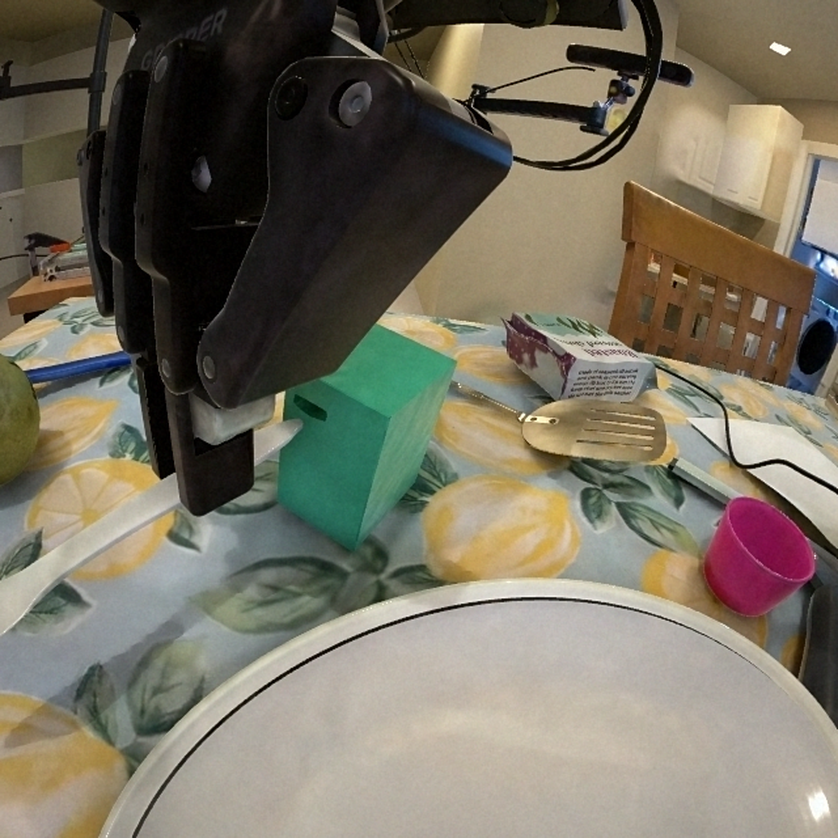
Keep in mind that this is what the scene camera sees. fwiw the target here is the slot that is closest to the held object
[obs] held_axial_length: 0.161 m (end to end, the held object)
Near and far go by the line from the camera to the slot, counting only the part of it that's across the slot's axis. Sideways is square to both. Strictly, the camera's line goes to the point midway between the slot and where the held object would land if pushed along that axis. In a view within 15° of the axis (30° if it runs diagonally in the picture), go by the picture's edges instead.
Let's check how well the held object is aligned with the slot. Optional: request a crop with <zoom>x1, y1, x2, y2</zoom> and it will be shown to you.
<zoom>250, 330, 390, 470</zoom>
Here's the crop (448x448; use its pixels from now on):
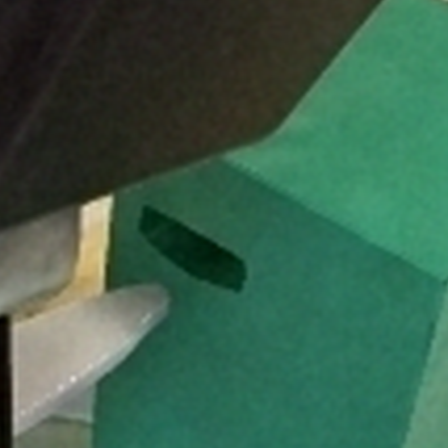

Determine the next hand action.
Tilt the held object's back end 4 degrees down in the image and 5 degrees toward the camera, pivoting on its leading end. Shift the held object 2.2 mm up in the image and 5.9 mm toward the camera. Then push it straight in.

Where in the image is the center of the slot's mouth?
(190, 252)

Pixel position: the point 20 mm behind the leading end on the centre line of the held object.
(18, 377)

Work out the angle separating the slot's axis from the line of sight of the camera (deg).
48 degrees

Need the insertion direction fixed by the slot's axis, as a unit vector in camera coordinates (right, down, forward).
[0.44, -0.42, 0.79]

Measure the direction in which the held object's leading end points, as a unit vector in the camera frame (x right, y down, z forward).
[0.54, -0.39, 0.74]

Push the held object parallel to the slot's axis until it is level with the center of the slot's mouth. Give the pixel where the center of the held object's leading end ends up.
(171, 289)

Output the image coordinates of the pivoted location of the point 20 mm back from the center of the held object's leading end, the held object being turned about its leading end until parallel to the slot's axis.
(33, 382)

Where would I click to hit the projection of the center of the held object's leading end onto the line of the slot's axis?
(180, 258)

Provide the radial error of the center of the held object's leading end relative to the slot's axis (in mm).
6.3 mm
